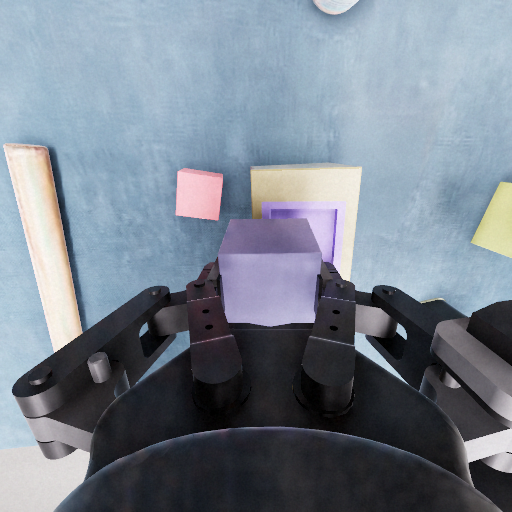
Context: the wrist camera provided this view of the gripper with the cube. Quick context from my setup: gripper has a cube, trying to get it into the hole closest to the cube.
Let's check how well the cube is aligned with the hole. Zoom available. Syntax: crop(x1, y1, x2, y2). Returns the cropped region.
crop(180, 140, 380, 340)
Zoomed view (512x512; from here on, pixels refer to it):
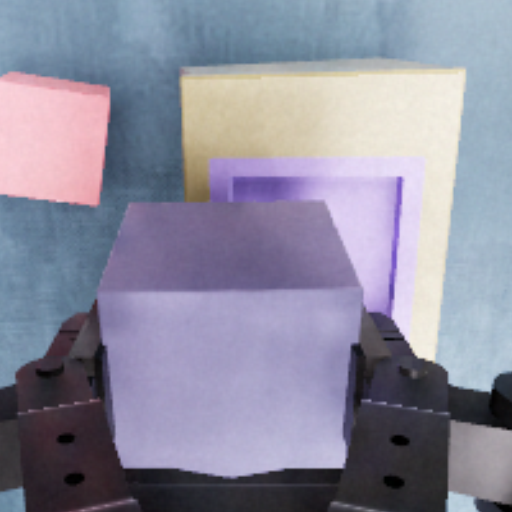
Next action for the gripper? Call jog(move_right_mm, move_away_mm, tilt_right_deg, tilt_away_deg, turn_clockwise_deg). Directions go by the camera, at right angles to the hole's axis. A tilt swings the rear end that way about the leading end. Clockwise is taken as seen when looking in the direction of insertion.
jog(22.2, -3.5, -8, -6, -1)
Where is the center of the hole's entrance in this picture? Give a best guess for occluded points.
(311, 259)
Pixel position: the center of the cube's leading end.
(226, 288)
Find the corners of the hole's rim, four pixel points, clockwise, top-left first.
(227, 176), (403, 176), (390, 338), (229, 332)
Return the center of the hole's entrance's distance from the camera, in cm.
20.4 cm
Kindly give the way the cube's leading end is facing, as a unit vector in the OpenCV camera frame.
[0.03, -0.46, 0.89]
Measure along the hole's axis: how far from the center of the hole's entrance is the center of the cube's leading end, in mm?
Can't tell exactly from this far: probably 18 to 39 mm. A closer look would settle it.
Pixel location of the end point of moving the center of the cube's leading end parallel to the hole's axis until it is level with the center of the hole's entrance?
(238, 257)
